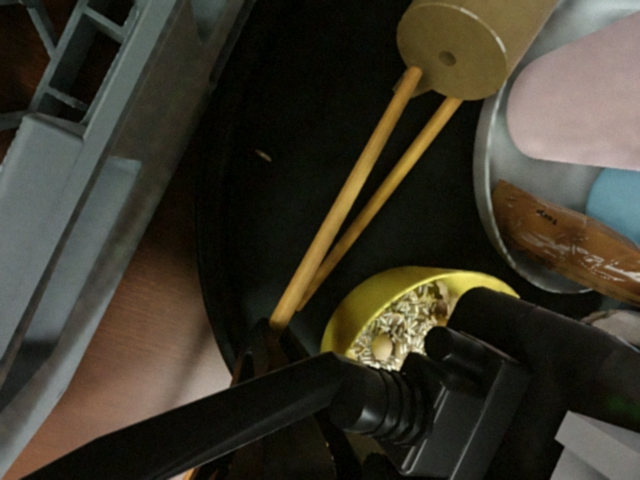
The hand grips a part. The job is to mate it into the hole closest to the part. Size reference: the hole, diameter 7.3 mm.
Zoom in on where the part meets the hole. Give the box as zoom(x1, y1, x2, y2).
zoom(350, 40, 470, 160)
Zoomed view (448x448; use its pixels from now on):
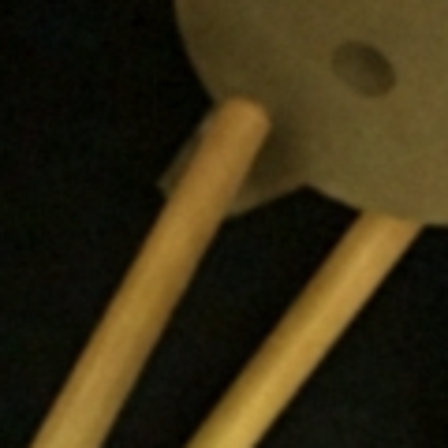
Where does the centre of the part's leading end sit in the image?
[250, 109]
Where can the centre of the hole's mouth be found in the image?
[363, 69]
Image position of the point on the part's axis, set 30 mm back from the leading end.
[111, 361]
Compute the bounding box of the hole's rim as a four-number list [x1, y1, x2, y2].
[331, 41, 396, 97]
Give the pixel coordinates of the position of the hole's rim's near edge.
[378, 49]
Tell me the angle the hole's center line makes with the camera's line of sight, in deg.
56°
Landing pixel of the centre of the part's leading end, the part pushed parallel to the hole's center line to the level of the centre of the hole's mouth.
[285, 57]
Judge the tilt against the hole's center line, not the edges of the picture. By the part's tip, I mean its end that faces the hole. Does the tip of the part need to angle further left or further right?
Further right
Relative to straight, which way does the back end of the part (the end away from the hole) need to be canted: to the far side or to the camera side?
Camera side
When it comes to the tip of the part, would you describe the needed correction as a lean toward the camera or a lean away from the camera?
Away
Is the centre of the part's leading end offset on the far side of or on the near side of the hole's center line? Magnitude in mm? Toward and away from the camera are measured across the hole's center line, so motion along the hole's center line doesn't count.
far side, 5 mm
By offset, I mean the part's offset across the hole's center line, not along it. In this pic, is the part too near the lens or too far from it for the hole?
Too far
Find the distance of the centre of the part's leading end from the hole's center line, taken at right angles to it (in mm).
9 mm
